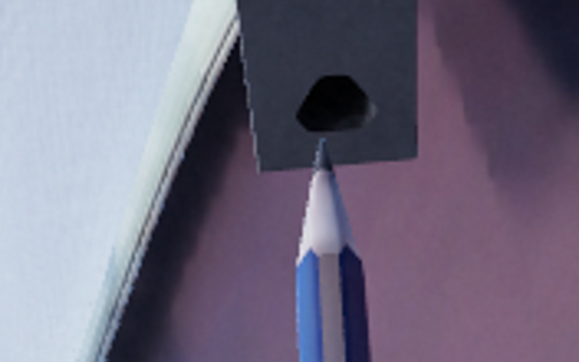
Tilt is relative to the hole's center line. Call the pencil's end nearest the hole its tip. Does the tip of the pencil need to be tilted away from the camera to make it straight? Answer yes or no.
no
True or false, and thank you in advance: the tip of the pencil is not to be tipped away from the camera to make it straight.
True
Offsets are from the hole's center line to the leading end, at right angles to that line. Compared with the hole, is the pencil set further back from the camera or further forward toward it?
Further forward
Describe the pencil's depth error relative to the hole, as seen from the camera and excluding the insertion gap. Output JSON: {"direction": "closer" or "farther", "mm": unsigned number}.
{"direction": "closer", "mm": 2}
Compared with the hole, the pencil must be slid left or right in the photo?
Right
